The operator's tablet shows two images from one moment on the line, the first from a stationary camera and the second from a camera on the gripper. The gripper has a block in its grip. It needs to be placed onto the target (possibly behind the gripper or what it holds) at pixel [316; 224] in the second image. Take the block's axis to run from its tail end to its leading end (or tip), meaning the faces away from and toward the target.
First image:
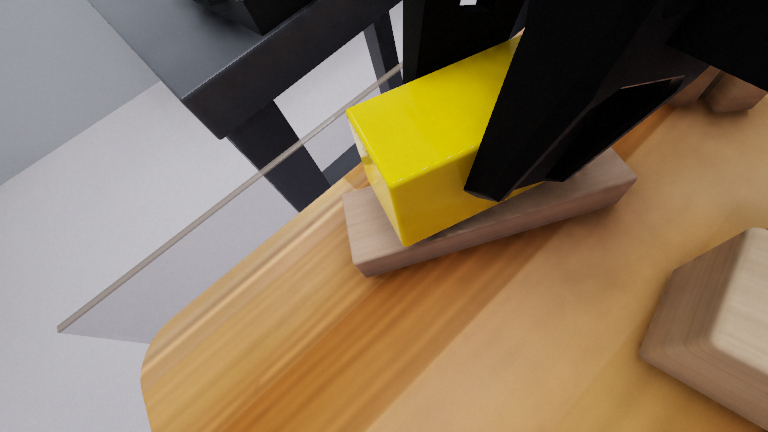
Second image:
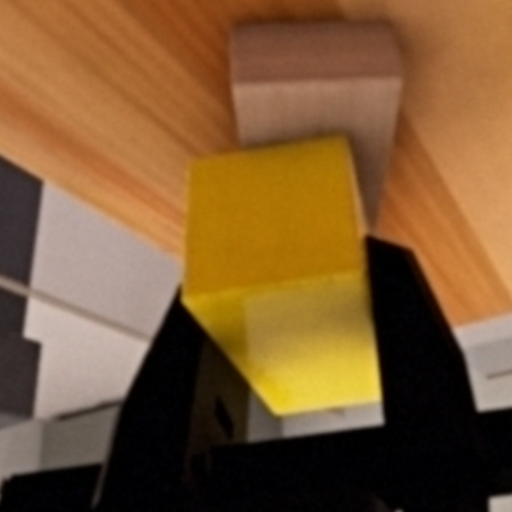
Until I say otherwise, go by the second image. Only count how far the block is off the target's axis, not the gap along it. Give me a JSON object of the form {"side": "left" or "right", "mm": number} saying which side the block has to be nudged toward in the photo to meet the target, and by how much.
{"side": "right", "mm": 3.8}

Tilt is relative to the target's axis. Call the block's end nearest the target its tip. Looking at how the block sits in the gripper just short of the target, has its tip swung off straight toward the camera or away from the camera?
Its tip has swung 4.0° away from the camera.

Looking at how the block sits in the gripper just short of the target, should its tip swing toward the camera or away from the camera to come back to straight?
Its tip should swing 4.0° toward the camera.

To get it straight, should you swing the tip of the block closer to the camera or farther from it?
closer

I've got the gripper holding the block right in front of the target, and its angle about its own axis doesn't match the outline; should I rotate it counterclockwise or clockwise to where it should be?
Rotate it 11.2° clockwise.
